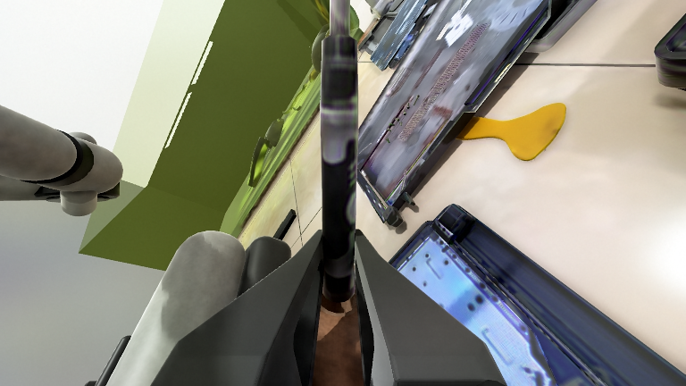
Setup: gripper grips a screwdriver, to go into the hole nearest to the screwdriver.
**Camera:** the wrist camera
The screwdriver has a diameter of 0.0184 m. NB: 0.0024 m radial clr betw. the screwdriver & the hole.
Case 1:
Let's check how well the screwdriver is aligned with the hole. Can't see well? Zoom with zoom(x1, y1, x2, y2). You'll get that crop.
zoom(260, 200, 430, 370)
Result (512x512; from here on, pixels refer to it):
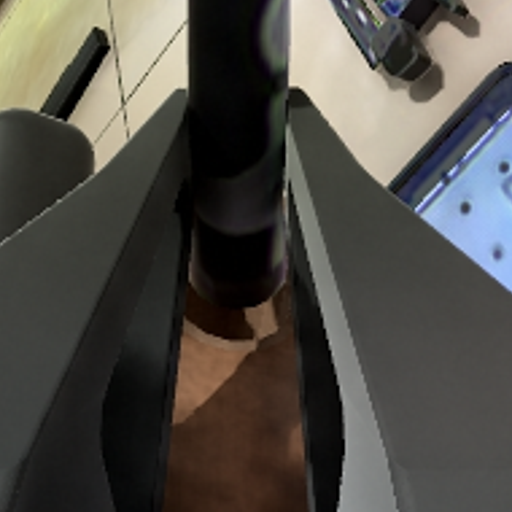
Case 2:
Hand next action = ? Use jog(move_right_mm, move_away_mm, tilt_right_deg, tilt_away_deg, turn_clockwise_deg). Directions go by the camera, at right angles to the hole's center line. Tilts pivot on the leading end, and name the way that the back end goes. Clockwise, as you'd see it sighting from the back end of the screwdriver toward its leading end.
jog(-0.2, 3.8, 8, 9, 0)
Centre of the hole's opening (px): [232, 292]
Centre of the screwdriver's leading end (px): [237, 271]
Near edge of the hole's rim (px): [223, 339]
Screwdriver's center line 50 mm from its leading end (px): [237, 41]
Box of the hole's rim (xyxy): [173, 251, 290, 340]
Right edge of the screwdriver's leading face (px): [286, 278]
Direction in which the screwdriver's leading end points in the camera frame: [-0.01, 0.91, 0.42]
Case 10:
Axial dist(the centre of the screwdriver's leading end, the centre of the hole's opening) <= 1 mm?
No
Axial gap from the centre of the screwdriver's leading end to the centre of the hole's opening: 8.2 mm
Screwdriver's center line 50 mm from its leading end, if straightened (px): [287, 26]
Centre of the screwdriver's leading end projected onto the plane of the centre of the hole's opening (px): [230, 306]
